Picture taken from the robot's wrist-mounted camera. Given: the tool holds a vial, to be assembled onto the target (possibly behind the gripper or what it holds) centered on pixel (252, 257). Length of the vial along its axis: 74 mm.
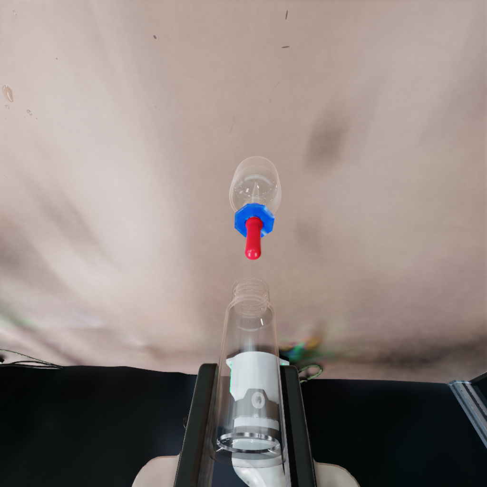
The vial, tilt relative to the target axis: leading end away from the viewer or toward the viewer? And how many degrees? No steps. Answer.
6.6° away

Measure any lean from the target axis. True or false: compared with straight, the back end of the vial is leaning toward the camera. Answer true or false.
true

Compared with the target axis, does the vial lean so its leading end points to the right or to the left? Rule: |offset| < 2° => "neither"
neither

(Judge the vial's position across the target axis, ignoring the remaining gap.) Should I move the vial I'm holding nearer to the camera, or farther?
I should move it farther.

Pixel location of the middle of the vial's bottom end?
(250, 289)

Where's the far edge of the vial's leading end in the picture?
(250, 301)

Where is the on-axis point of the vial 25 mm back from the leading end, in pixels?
(250, 324)

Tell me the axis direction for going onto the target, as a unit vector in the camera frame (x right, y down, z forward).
[0.07, -0.65, 0.75]

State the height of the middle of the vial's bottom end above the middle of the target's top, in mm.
34.4

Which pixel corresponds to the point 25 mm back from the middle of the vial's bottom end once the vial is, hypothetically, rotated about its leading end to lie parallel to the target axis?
(248, 327)

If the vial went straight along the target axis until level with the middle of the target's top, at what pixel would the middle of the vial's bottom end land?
(252, 251)

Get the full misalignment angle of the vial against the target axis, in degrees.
6.8
